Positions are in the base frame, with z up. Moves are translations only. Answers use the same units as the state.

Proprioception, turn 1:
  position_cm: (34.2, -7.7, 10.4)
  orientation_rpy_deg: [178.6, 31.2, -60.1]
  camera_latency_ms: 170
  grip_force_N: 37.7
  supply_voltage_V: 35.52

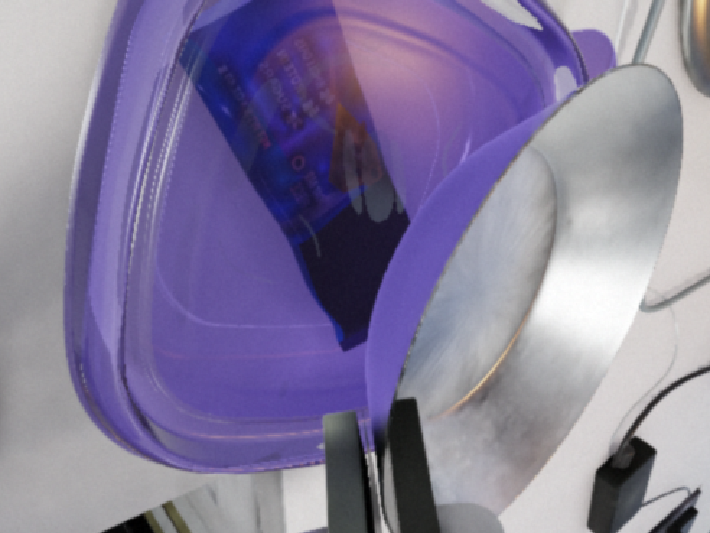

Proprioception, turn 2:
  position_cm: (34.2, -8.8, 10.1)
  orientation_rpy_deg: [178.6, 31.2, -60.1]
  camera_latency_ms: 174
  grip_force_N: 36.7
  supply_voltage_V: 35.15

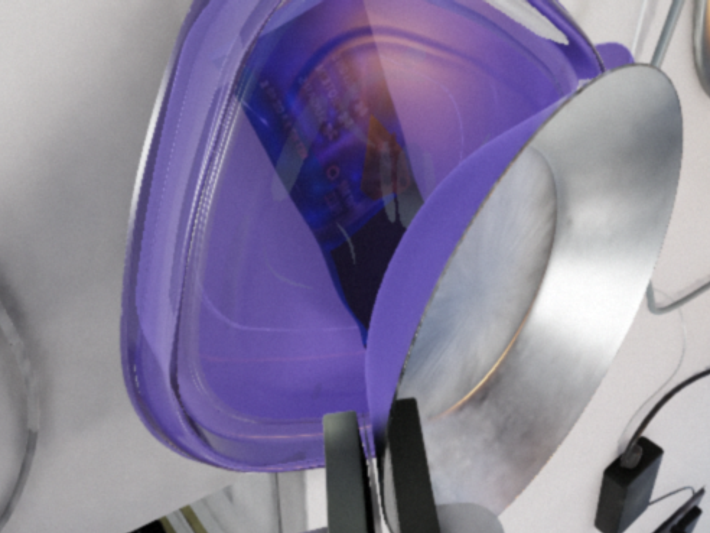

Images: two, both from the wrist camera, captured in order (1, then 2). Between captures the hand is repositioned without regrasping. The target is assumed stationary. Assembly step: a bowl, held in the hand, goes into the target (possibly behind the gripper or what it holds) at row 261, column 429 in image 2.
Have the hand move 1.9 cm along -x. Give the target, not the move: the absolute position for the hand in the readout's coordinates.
(32.3, -8.8, 10.1)
